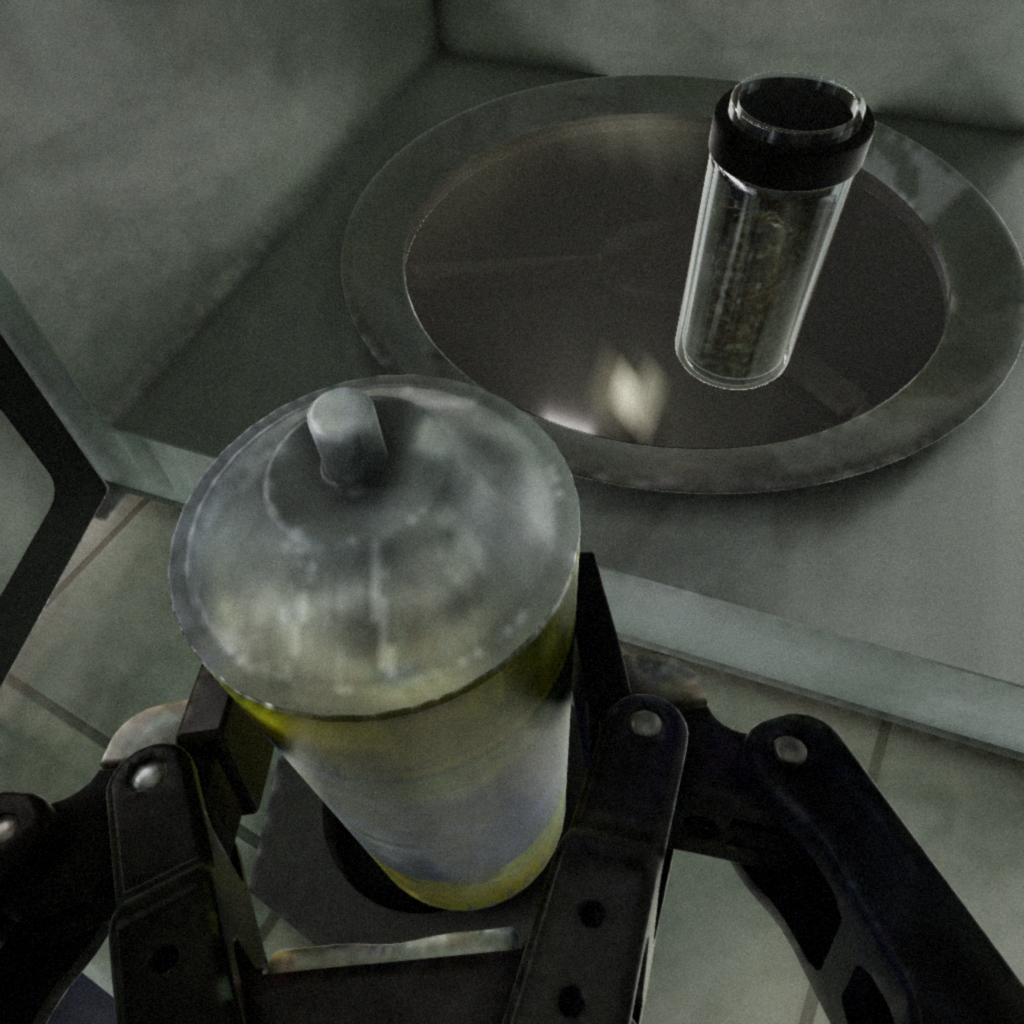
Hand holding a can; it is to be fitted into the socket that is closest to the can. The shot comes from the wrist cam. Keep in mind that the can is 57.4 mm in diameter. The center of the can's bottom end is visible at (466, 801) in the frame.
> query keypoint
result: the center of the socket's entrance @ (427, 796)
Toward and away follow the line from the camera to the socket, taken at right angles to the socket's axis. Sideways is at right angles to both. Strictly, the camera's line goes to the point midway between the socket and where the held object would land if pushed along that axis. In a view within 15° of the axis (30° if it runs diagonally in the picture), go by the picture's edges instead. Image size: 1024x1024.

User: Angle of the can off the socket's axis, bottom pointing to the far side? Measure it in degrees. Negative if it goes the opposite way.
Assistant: 0.2
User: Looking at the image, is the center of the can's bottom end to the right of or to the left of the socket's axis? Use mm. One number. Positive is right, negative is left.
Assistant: 10.2
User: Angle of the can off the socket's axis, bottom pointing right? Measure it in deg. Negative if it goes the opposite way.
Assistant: 1.1
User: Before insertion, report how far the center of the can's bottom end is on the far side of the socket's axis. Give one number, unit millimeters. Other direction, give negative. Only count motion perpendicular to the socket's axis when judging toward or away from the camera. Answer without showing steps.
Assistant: -6.5
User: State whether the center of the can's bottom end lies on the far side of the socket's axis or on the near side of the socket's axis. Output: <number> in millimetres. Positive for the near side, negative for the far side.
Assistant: 6.5
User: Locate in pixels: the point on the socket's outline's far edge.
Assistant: (399, 702)
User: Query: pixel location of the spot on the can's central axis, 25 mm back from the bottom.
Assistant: (458, 775)
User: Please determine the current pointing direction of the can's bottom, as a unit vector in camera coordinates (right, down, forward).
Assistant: [0.04, 0.59, 0.81]
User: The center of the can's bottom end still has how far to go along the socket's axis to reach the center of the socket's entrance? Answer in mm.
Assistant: 3.3 mm
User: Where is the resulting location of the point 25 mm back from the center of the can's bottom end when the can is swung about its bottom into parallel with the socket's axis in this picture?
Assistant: (459, 774)
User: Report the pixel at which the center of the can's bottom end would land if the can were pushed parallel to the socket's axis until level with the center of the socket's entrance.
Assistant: (467, 804)
